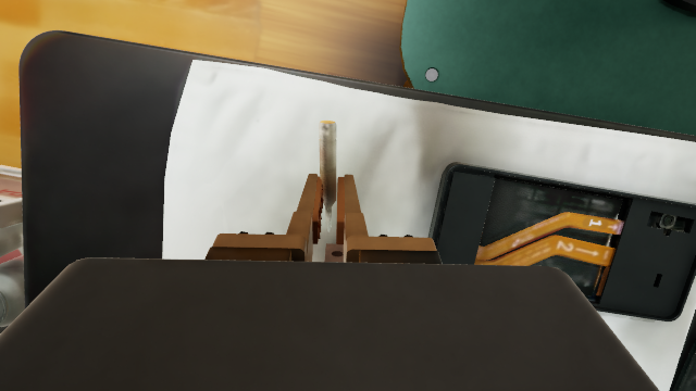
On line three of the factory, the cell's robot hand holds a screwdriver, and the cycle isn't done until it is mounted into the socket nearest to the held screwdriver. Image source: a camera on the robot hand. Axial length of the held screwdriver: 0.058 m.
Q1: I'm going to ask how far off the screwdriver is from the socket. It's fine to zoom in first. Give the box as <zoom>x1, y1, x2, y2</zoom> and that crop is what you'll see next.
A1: <zoom>250, 170, 430, 350</zoom>
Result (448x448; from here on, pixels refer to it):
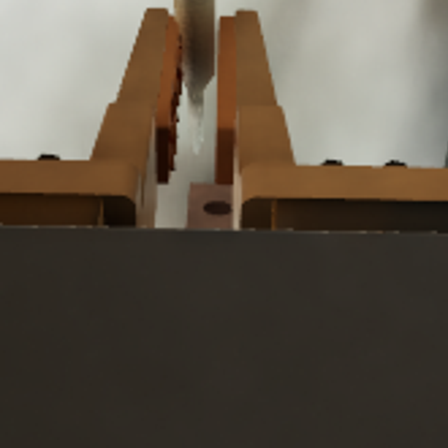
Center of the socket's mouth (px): [218, 208]
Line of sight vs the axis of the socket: 45.1°
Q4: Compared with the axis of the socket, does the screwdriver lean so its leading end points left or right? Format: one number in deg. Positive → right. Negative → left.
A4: -0.3
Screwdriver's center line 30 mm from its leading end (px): [194, 22]
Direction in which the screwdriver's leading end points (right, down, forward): [-0.02, 0.86, 0.51]
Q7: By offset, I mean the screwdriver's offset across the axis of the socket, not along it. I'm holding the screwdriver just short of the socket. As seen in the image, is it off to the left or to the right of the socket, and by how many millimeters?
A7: To the left, 4.7 mm
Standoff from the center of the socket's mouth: 34.2 mm
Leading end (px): [196, 152]
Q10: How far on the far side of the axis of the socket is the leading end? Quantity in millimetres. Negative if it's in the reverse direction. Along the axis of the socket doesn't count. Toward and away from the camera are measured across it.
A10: -18.5
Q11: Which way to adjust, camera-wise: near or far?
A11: Far.
